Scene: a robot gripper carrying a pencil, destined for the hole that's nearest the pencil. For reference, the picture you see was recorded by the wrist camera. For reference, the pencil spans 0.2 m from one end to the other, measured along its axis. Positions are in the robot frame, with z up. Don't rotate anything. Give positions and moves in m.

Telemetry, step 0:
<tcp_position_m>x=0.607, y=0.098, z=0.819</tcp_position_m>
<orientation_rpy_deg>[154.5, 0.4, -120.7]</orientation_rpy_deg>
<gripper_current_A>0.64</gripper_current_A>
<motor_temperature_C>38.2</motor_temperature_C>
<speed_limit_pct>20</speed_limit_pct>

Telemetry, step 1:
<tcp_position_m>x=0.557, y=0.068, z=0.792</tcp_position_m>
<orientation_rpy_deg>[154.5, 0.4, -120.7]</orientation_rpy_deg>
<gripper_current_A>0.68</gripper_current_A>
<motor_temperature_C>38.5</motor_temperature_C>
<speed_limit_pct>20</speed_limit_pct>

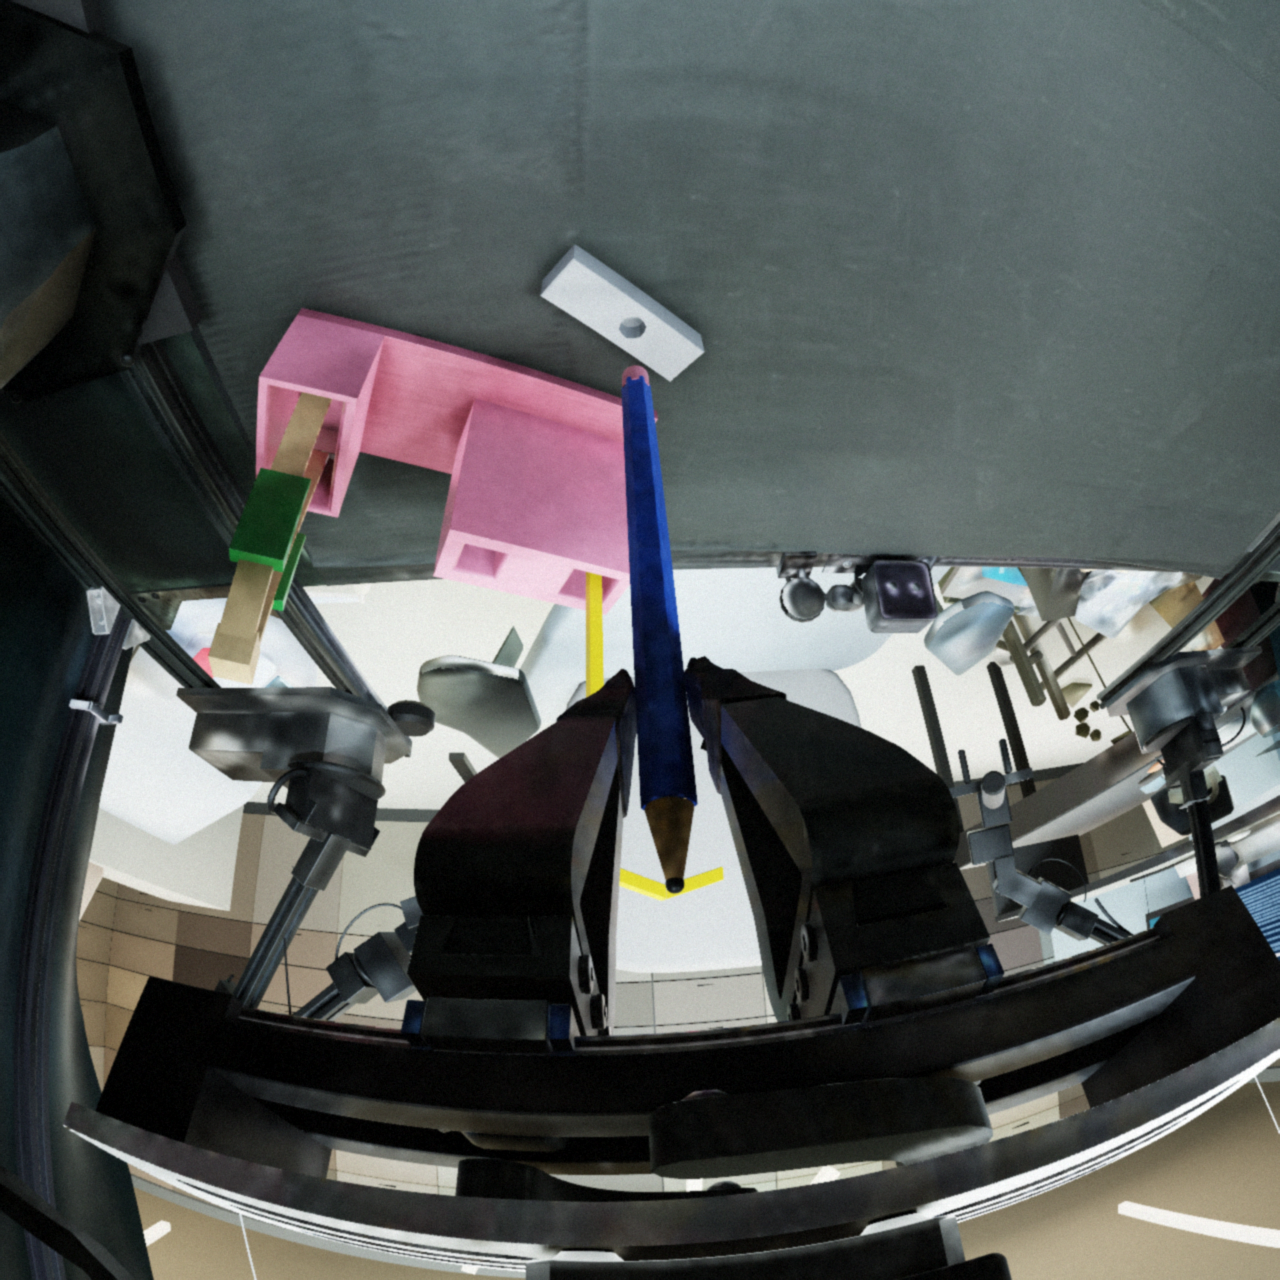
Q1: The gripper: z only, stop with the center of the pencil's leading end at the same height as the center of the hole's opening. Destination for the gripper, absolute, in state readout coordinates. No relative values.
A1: x=0.557, y=0.068, z=0.758
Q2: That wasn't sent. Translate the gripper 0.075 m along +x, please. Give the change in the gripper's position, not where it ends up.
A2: x=0.075, y=0.000, z=0.000
